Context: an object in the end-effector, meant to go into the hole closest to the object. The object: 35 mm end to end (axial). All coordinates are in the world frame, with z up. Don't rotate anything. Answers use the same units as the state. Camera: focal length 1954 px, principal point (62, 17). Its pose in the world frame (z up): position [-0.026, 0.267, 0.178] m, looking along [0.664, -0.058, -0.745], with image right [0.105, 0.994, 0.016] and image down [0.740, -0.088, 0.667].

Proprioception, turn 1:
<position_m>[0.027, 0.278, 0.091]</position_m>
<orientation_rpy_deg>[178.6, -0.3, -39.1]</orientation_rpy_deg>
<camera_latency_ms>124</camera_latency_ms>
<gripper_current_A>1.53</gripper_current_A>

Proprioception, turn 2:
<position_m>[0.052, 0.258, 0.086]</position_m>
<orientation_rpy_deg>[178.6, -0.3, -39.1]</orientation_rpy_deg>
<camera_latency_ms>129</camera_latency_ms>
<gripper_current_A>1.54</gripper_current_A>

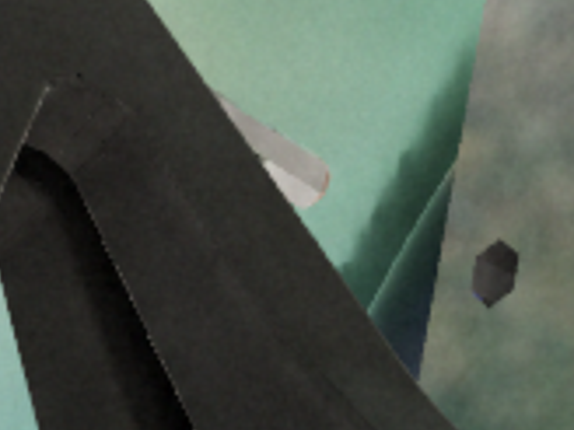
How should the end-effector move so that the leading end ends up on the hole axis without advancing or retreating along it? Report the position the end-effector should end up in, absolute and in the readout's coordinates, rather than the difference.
[0.051, 0.259, 0.088]

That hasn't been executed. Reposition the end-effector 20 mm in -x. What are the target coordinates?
[0.032, 0.258, 0.086]

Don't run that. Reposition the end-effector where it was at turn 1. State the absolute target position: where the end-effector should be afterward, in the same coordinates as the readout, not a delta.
[0.027, 0.278, 0.091]
